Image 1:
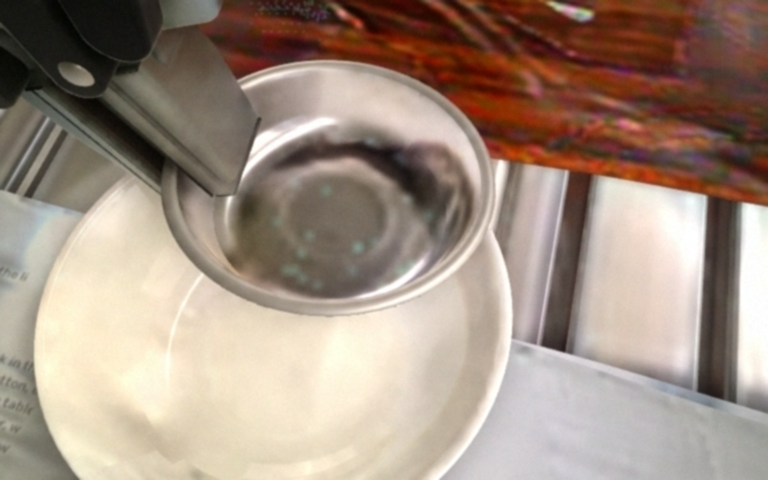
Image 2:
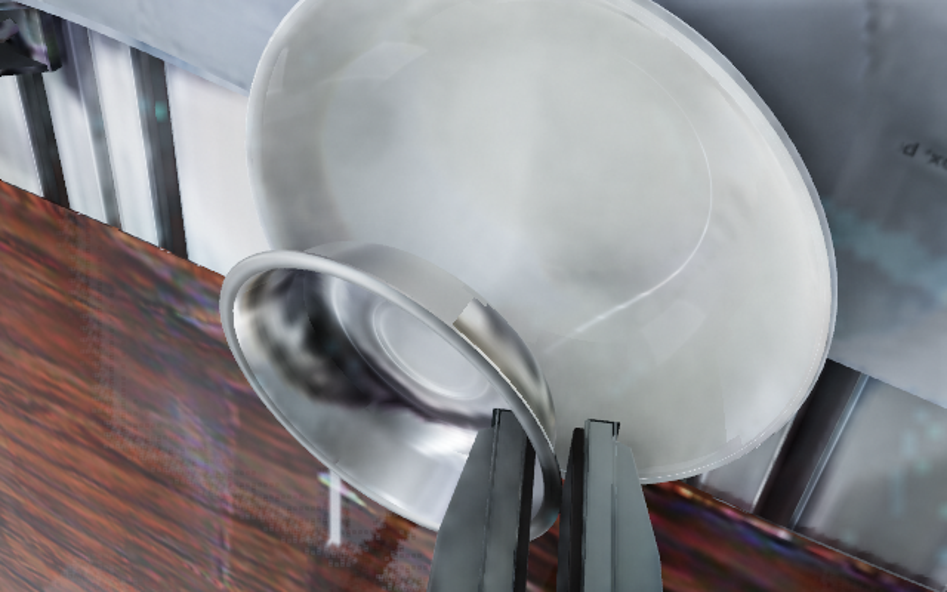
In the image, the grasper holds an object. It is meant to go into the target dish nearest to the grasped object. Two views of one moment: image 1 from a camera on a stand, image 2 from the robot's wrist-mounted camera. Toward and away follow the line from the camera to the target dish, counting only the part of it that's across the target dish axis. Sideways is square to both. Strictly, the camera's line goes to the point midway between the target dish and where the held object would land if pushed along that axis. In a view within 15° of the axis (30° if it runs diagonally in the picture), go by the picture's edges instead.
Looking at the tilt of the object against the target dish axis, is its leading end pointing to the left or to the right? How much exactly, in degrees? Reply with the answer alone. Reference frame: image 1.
7.2° left

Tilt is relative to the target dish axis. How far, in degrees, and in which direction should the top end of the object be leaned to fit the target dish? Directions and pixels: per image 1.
7.2° to the left

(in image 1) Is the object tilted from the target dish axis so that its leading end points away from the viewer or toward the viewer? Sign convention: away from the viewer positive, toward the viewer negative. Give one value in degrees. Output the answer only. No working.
-5.8

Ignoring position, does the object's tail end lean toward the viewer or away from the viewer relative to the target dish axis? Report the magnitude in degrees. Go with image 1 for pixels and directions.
5.8° away

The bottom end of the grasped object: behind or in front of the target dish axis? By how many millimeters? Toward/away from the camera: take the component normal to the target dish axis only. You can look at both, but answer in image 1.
11.5 mm behind

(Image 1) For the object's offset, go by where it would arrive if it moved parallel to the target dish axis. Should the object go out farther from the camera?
No

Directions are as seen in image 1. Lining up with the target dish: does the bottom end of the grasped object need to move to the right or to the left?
left

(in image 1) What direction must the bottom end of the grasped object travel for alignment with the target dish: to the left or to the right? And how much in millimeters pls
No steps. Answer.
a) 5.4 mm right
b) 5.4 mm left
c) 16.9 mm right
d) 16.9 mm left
d
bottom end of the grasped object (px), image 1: (331, 216)
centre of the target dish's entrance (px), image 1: (272, 299)
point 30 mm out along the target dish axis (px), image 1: (243, 234)
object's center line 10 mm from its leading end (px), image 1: (331, 186)
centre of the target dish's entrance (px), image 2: (505, 255)
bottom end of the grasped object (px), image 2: (431, 346)
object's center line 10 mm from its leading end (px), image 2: (398, 388)
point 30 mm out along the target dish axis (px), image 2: (409, 371)
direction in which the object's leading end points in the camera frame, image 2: [0.52, -0.65, 0.56]
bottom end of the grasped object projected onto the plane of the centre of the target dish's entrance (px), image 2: (452, 321)
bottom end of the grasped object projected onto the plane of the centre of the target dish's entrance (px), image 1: (334, 232)

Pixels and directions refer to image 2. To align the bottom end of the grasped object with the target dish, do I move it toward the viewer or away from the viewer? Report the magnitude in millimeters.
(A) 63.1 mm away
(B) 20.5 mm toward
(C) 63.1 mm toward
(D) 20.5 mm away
B

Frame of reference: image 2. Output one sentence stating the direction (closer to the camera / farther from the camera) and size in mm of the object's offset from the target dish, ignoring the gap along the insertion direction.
The object is 20.5 mm farther from the camera.
